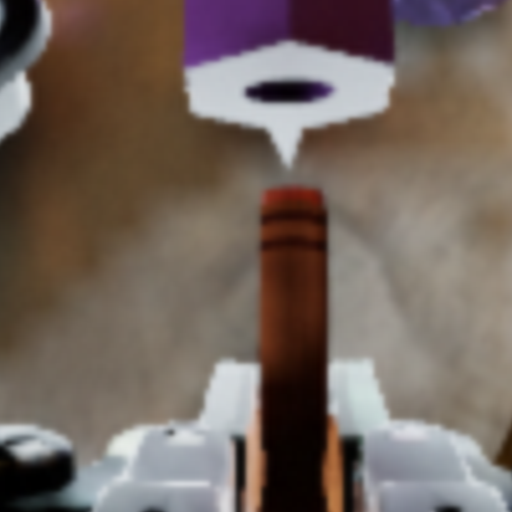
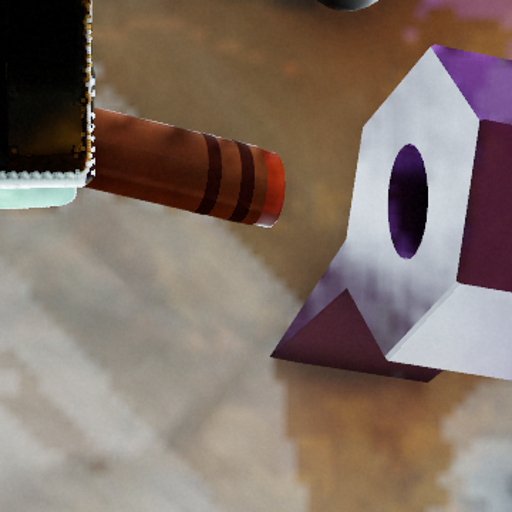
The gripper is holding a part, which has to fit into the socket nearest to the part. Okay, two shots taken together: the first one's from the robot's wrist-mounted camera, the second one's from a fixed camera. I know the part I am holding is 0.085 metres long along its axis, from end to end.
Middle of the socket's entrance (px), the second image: (407, 201)

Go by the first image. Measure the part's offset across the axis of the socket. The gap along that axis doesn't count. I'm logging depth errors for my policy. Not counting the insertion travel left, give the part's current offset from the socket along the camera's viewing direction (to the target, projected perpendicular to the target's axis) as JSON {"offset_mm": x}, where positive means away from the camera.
{"offset_mm": 2.7}

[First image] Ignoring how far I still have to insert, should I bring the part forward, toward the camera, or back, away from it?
I should bring it forward.
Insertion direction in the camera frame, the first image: [-0.02, -0.92, 0.40]
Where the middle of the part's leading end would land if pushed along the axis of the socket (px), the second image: (399, 213)
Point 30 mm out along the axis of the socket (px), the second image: (207, 164)
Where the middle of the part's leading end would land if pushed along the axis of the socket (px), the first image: (291, 97)
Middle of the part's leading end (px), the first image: (293, 191)
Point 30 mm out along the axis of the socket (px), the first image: (292, 246)
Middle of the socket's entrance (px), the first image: (289, 91)

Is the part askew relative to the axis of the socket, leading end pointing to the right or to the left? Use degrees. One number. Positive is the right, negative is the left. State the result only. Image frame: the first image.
+1.1
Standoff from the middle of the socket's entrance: 18.9 mm
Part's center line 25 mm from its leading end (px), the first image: (293, 324)
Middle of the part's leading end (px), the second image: (274, 190)

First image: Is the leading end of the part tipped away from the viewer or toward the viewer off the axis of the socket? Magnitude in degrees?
Away, 3.5 deg

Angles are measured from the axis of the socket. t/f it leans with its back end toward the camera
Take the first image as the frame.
true
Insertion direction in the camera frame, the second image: [0.90, 0.16, 0.41]
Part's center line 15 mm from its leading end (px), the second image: (176, 167)
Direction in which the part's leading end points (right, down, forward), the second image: [0.87, 0.21, 0.45]

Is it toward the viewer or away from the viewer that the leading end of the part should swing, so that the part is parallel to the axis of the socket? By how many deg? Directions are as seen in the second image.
Toward, 2.3 deg

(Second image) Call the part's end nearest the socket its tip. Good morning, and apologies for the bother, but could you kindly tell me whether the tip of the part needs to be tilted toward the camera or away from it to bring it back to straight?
Toward

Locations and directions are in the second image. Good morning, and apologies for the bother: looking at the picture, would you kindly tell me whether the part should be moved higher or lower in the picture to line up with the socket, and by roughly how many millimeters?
Higher, by 1.8 mm
